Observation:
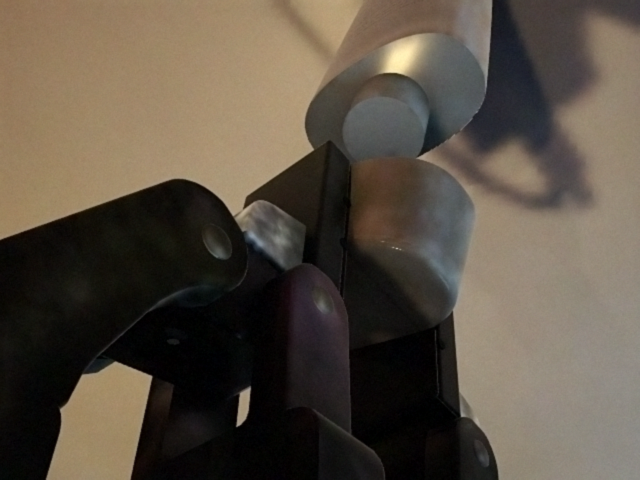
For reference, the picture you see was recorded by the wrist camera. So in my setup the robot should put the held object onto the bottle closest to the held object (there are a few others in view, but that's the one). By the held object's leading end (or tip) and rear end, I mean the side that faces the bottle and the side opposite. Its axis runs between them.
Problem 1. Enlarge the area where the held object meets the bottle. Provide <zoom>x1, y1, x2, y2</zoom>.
<zoom>180, 60, 530, 410</zoom>
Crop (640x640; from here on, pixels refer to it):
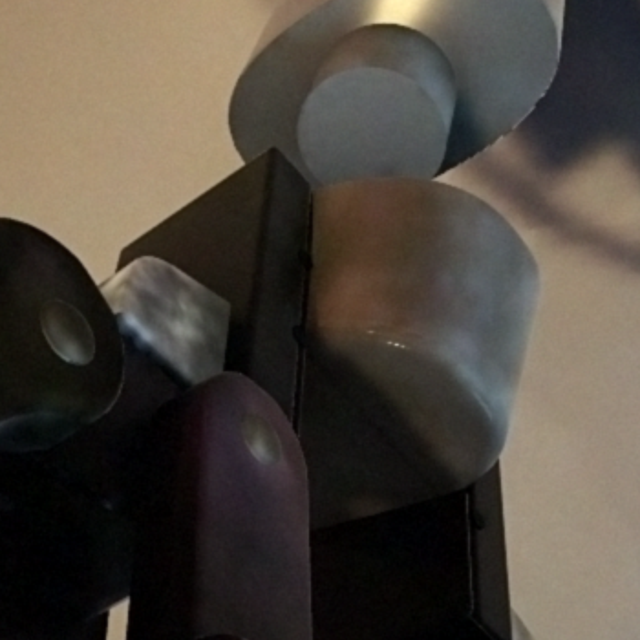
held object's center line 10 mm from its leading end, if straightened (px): [323, 352]
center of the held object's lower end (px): [338, 299]

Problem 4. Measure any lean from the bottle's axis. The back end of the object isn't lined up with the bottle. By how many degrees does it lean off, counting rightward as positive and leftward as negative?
-3°

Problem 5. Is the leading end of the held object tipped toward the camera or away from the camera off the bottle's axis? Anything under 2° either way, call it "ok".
toward

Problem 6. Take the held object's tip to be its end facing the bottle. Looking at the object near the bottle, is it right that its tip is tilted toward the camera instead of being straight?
Yes
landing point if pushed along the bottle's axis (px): [370, 187]

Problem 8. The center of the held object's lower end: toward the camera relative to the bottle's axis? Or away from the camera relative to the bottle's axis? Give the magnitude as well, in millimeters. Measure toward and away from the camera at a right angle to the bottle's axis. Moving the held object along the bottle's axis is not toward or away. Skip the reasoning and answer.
away, 6.5 mm

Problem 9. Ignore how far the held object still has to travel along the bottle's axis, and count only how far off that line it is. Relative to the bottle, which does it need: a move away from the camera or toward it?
toward
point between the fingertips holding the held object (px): [312, 322]
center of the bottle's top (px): [370, 137]
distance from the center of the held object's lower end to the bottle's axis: 6.8 mm
